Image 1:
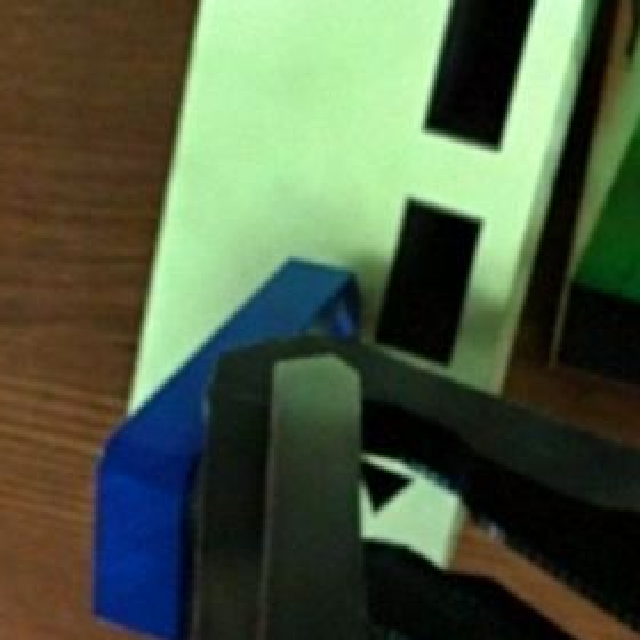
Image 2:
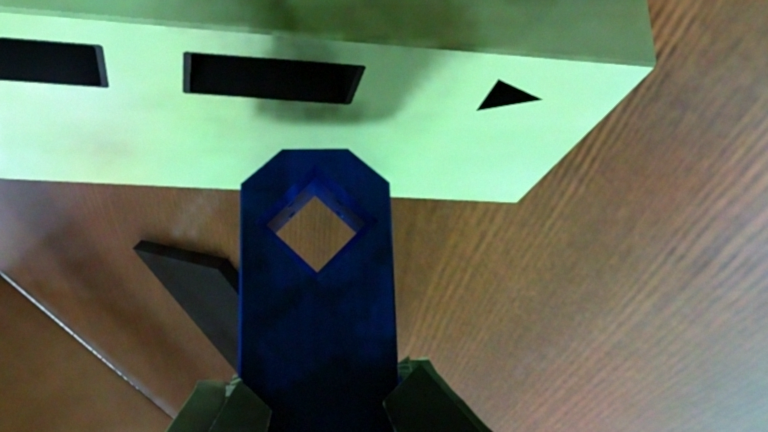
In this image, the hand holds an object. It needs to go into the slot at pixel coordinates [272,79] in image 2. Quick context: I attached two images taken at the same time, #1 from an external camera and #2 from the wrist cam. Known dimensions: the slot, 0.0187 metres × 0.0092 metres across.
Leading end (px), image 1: (328, 318)
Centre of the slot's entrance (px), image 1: (427, 282)
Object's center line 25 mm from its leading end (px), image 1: (253, 411)
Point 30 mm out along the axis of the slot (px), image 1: (364, 388)
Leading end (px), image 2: (314, 160)
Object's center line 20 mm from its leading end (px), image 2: (317, 316)
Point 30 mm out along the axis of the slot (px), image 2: (269, 334)
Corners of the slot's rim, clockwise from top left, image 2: (190, 53), (358, 66), (344, 103), (189, 92)
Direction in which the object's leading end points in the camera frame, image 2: [-0.04, -0.95, 0.31]
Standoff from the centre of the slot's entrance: 5.5 mm
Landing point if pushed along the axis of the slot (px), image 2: (314, 121)
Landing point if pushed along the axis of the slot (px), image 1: (340, 302)
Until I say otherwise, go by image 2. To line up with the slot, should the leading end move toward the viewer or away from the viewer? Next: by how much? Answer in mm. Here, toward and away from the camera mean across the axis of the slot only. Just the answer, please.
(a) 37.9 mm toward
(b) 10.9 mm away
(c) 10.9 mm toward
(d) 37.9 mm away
c
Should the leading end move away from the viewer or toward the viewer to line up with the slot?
Toward
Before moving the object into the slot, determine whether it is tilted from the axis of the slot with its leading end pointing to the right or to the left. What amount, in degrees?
0.5° left
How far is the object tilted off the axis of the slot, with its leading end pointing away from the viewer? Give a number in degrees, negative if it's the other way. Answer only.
-1.3
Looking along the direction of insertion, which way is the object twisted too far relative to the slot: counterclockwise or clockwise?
counterclockwise
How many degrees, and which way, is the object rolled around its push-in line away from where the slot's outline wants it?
7.6° counterclockwise.
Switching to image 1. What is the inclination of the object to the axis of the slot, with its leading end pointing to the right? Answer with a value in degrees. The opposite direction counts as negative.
+1.4
